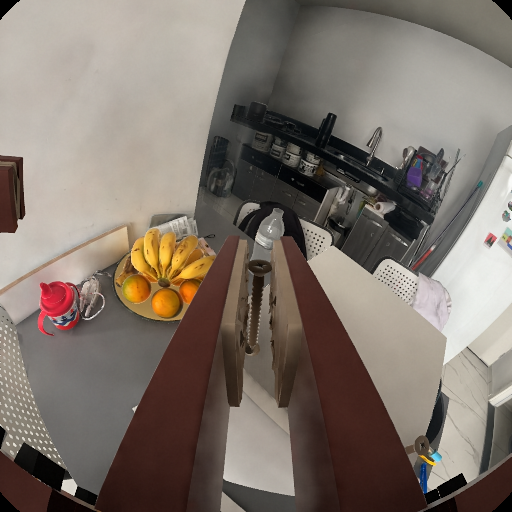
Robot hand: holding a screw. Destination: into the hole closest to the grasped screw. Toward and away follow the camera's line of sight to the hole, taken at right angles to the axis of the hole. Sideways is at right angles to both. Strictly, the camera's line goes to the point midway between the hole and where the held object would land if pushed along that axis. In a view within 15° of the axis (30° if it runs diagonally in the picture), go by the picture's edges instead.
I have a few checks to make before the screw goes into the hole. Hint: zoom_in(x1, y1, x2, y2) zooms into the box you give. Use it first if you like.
zoom_in(200, 270, 310, 380)
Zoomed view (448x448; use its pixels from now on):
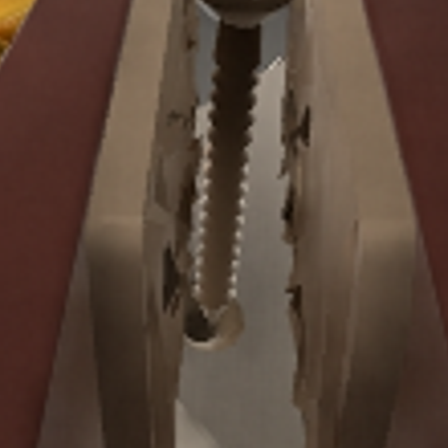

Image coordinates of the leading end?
[210, 328]

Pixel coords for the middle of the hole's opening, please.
[205, 316]

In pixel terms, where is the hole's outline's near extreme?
[191, 341]

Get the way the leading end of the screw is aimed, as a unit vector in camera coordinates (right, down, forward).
[-0.07, 0.89, 0.46]

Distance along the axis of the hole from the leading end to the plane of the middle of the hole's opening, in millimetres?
2.0 mm

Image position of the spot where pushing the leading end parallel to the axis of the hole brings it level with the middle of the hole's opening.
[205, 337]

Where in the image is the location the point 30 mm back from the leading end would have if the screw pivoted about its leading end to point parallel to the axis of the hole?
[319, 124]

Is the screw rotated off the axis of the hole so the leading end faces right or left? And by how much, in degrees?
right, 14°

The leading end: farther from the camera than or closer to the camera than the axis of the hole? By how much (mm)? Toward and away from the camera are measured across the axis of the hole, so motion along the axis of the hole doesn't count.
closer, 2.2 mm

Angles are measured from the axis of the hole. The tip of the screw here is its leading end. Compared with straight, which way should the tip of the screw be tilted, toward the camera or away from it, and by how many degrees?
Away from the camera, 7°

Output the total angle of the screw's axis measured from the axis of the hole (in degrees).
16°
